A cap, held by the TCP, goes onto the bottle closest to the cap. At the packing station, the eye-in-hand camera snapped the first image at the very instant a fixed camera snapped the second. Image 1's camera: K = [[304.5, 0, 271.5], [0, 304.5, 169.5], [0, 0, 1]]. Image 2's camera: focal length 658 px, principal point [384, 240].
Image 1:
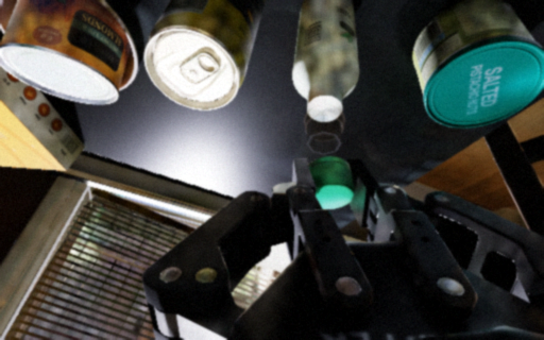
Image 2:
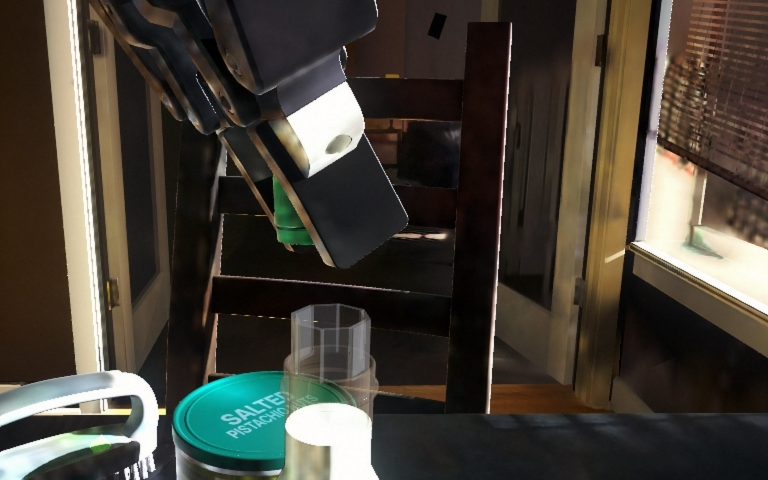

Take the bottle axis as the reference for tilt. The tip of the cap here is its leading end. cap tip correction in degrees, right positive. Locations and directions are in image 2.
-4
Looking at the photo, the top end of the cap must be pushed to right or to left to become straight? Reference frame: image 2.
right
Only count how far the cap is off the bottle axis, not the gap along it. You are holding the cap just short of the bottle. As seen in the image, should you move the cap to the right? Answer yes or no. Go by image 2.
Yes
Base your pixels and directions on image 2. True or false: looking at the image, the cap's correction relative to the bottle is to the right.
True
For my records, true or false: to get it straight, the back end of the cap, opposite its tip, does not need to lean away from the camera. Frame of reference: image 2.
True
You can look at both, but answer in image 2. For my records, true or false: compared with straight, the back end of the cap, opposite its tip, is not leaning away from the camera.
False
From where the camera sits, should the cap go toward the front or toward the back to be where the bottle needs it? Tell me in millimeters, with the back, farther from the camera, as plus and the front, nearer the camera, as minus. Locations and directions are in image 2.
-1.8 mm
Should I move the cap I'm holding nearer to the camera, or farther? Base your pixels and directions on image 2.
I should move it nearer.
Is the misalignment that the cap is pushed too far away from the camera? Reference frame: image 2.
Yes
